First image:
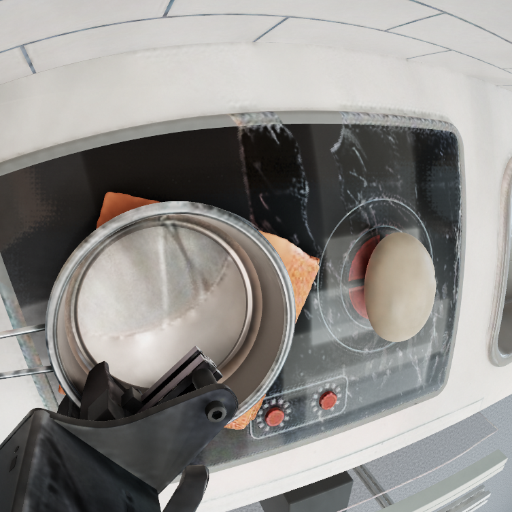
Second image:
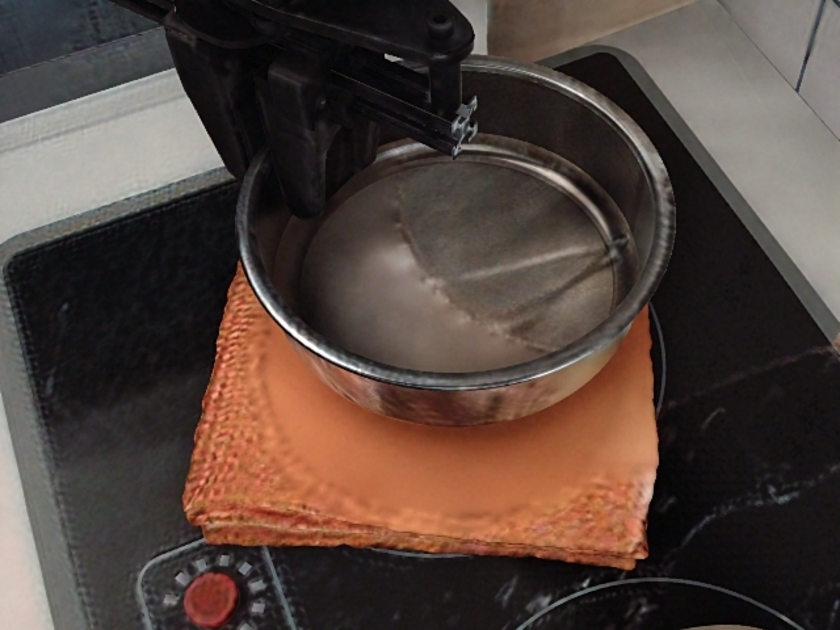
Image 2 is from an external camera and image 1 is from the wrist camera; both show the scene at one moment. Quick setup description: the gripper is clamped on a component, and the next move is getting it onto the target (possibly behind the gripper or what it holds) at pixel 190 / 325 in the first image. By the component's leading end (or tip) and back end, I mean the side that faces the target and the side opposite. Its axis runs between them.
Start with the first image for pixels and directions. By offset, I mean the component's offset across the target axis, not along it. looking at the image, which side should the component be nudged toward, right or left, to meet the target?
right
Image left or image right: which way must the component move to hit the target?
Image right
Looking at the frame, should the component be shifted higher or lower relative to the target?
Lower
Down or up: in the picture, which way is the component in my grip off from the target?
up
